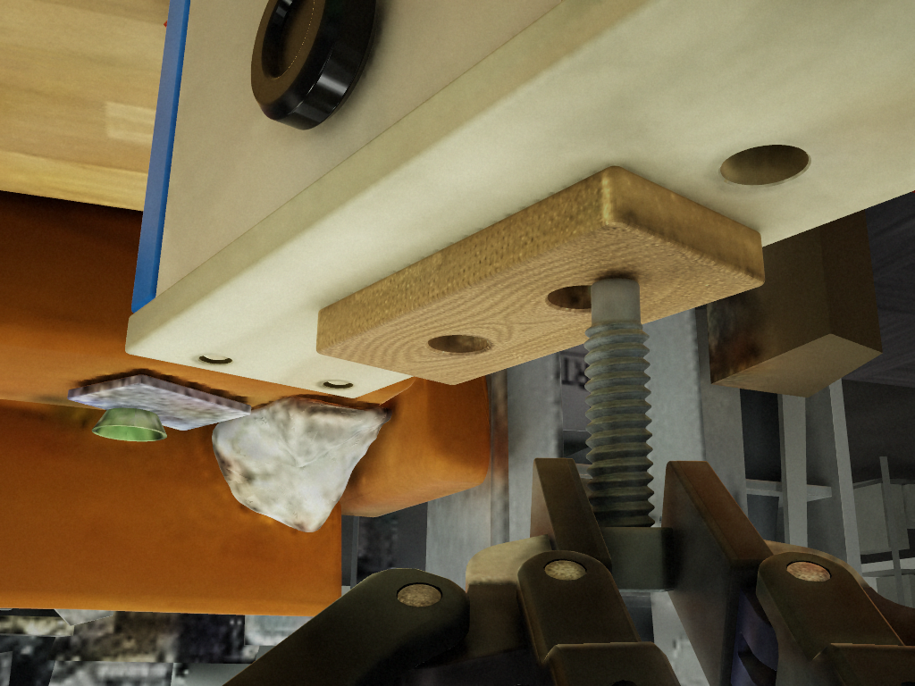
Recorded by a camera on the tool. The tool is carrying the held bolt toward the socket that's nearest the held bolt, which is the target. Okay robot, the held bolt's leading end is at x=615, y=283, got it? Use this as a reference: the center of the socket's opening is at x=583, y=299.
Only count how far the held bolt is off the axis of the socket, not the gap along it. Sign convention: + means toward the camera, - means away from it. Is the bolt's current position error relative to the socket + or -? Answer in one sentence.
The error is +.
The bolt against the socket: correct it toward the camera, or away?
away
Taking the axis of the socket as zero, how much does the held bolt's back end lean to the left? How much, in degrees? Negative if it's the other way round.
1
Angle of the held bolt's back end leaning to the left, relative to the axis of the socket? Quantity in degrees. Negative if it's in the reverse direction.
1
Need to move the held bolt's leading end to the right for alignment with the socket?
No
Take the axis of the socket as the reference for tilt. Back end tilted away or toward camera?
away
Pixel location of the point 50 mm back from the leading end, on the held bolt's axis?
x=622, y=575
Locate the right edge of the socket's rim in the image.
x=619, y=297
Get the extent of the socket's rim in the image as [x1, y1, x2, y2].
[547, 286, 619, 311]
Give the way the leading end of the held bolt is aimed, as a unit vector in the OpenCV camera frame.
[0.01, -0.98, 0.19]
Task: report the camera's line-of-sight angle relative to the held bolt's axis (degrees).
76°
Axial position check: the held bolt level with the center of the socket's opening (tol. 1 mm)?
Yes
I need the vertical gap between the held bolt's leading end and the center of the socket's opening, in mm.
1 mm
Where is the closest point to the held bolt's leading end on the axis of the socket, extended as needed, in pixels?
x=583, y=302
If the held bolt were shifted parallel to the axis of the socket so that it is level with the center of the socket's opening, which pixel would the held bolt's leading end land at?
x=614, y=279
